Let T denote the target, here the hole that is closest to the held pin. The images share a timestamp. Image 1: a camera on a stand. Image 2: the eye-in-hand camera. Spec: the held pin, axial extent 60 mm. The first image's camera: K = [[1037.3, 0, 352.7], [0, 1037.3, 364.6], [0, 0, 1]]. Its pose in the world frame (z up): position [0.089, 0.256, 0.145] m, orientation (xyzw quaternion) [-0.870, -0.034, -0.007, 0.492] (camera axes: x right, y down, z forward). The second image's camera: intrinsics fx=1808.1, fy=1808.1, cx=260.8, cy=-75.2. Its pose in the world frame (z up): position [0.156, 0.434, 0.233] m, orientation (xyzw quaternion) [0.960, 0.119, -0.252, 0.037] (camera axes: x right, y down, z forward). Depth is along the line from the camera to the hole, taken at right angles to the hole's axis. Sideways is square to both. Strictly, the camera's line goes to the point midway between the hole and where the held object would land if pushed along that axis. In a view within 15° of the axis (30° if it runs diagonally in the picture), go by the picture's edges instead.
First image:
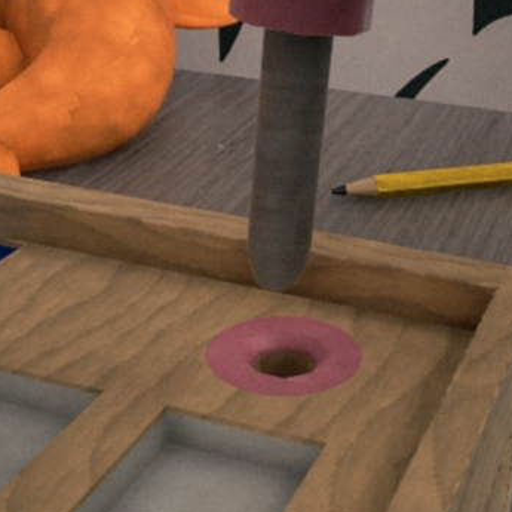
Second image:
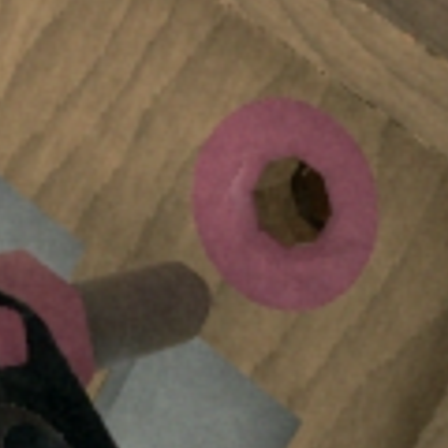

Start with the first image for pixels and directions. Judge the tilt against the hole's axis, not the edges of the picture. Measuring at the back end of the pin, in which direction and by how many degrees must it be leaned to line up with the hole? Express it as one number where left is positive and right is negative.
+4.5°

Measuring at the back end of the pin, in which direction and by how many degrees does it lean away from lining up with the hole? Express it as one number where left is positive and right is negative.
-4.5°

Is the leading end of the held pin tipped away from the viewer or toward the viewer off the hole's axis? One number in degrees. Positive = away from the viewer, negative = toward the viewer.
-4.9

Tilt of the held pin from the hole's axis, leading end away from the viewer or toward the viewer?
toward

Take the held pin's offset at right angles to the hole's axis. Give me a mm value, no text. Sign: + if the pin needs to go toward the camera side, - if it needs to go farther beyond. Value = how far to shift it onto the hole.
-7.3

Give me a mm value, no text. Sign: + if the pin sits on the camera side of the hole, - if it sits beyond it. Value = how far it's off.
7.3
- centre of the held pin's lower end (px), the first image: [275, 283]
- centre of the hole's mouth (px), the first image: [284, 353]
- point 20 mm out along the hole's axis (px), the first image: [285, 222]
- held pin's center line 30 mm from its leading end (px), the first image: [298, 41]
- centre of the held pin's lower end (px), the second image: [189, 297]
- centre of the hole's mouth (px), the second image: [282, 204]
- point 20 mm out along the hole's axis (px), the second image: [179, 235]
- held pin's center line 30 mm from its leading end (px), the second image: [24, 344]
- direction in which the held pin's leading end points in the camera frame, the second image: [0.41, 0.06, 0.91]
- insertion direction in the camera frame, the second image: [0.49, -0.01, 0.87]
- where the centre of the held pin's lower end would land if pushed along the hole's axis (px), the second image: [263, 270]
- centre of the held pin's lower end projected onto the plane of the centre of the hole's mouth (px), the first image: [274, 381]

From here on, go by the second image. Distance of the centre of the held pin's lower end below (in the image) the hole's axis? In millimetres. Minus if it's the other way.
+5.8

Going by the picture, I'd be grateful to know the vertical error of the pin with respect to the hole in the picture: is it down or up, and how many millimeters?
Down, 5.8 mm
